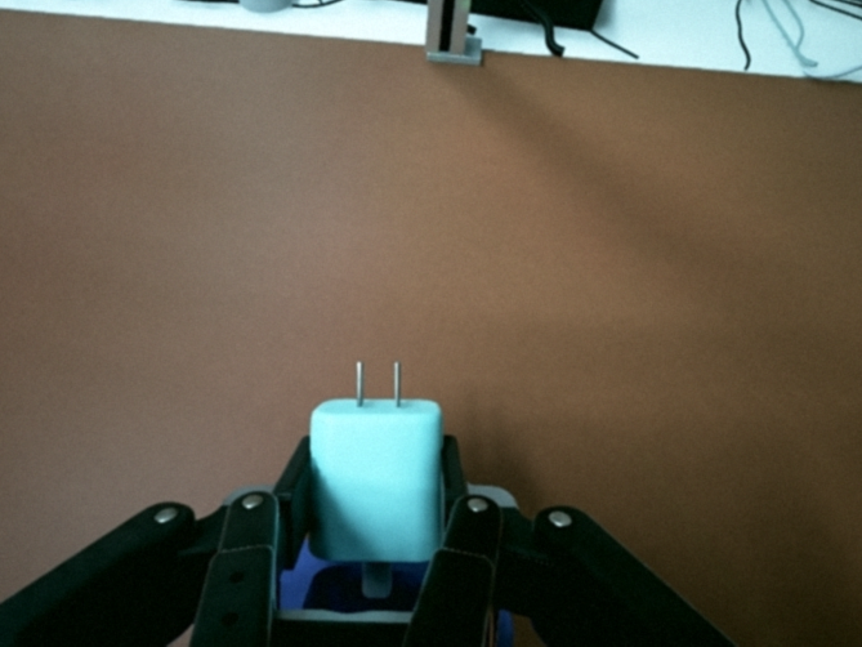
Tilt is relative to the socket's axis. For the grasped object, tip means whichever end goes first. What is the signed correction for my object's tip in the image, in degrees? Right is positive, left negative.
-4.6°
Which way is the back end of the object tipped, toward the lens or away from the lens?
Away from the lens
